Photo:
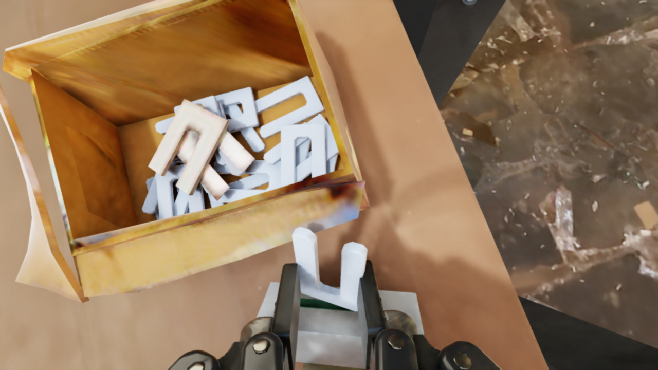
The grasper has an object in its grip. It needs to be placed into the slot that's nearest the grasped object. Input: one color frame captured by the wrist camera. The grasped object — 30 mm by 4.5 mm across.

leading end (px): (329,298)
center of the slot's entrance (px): (322,304)
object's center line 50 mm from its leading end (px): (328,239)
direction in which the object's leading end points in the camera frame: [0.01, 0.72, 0.70]
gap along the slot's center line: 10.1 mm
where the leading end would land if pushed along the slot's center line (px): (330,313)
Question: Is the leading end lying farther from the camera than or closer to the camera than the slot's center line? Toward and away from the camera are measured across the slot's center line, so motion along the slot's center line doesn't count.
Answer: closer
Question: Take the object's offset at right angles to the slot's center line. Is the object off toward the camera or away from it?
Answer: toward
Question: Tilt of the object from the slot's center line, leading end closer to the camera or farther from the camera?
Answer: farther
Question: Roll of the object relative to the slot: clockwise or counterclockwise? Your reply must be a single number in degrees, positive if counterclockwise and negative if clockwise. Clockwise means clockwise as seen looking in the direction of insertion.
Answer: -13
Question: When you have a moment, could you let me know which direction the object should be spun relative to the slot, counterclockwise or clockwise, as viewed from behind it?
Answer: Counterclockwise
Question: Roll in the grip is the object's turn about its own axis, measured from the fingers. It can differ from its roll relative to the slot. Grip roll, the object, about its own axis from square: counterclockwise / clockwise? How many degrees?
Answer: clockwise, 21°
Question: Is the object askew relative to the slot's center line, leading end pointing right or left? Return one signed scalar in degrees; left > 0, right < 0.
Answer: -1
